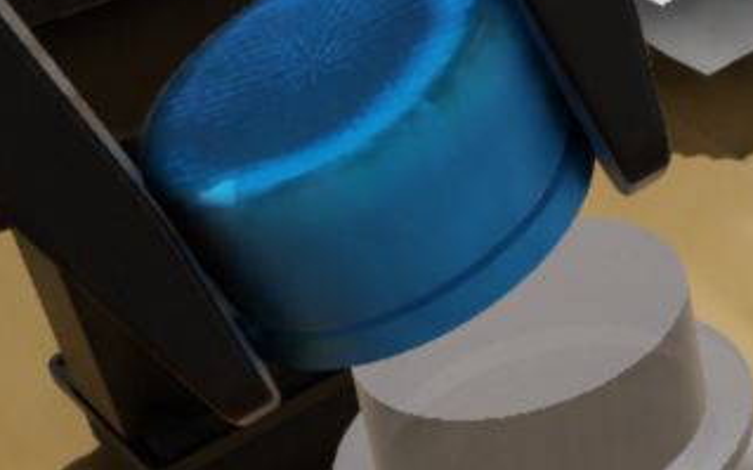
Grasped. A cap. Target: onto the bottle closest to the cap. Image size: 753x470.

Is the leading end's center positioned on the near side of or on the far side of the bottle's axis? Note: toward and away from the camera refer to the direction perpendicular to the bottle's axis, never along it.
far side
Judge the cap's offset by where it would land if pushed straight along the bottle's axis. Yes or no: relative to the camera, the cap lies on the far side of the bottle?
Yes
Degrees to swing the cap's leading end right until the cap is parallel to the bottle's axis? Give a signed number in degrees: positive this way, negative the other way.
-12.1
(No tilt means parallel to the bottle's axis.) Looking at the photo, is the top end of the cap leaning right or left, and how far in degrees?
Left, 12.1°
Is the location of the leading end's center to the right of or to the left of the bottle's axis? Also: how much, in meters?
0.0061 m left
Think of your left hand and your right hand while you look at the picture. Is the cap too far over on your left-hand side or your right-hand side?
It's too far over on the left-hand side.
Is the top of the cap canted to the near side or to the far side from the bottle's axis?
near side
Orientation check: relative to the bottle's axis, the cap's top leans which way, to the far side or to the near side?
near side
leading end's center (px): [406, 223]
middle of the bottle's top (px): [515, 312]
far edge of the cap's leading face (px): [377, 123]
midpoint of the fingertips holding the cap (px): [472, 286]
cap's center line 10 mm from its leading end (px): [347, 127]
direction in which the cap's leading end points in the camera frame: [0.45, 0.68, 0.58]
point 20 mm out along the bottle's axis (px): [451, 83]
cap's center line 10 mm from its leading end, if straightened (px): [373, 113]
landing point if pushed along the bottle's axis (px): [419, 267]
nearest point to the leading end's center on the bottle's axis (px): [503, 267]
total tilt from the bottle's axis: 12.4°
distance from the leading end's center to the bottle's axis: 0.0120 m
